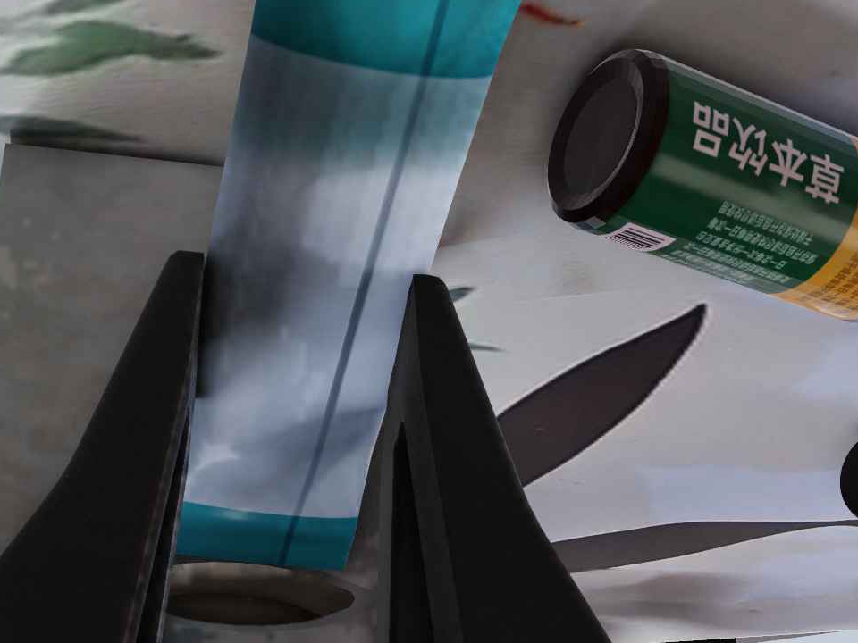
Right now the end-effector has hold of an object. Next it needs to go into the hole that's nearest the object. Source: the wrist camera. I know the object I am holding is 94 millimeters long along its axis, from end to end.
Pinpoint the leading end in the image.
(246, 559)

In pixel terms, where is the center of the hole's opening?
(238, 593)

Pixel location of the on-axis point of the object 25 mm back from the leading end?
(282, 416)

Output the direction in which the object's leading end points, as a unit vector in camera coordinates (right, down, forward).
[-0.20, 0.74, 0.64]

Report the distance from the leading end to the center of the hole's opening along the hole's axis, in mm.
2

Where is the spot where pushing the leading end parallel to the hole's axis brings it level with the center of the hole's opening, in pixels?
(244, 564)

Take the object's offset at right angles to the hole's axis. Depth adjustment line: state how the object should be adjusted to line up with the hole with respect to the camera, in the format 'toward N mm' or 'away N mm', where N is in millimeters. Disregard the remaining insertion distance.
toward 4 mm

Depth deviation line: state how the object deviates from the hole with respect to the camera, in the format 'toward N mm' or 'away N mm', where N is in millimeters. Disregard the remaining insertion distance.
away 4 mm

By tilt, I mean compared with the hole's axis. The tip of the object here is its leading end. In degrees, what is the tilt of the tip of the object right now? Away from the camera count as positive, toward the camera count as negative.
-21°

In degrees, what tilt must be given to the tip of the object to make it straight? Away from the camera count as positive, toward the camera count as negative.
+21°
